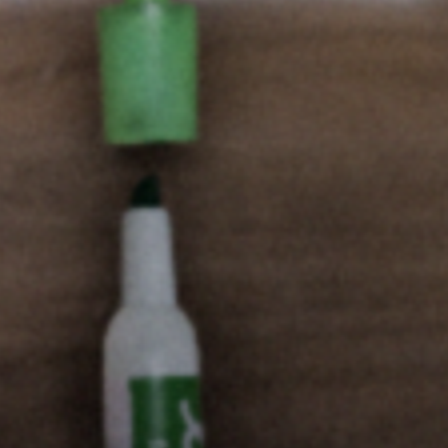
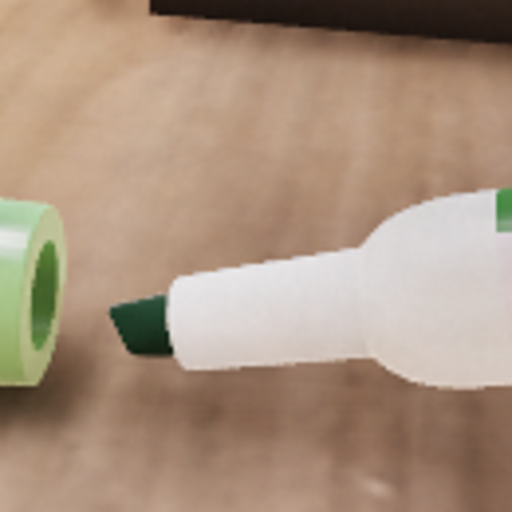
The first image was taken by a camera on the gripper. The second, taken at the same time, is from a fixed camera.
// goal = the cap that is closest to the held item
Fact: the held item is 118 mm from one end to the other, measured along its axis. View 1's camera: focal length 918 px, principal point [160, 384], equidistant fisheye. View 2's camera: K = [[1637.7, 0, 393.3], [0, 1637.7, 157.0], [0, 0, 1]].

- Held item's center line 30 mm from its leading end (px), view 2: [449, 283]

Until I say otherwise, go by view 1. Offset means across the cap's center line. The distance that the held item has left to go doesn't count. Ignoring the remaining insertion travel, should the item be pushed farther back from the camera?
No.

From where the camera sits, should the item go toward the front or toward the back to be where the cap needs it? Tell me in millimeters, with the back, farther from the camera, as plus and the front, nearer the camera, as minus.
-2 mm
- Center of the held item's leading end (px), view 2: [107, 323]
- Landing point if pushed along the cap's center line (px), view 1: [147, 142]
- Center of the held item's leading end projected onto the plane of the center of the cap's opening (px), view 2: [43, 317]
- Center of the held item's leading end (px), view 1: [148, 174]
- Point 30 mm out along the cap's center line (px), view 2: [389, 327]
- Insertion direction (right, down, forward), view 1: [-0.03, -0.97, -0.24]
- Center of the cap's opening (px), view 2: [44, 295]
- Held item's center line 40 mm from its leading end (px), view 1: [157, 406]
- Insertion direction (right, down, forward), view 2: [-1.00, -0.09, 0.03]
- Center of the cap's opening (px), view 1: [151, 142]

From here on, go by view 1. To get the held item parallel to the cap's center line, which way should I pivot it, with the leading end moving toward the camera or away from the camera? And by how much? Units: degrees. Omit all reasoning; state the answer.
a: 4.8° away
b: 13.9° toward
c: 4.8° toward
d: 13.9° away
b

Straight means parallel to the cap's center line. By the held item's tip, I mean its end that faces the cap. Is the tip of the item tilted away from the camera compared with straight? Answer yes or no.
yes
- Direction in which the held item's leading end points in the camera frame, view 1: [-0.04, -1.00, 0.00]
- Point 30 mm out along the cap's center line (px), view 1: [157, 314]

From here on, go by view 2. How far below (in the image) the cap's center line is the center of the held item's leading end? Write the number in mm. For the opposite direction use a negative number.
2

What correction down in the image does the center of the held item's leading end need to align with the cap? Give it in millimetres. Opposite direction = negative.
-2
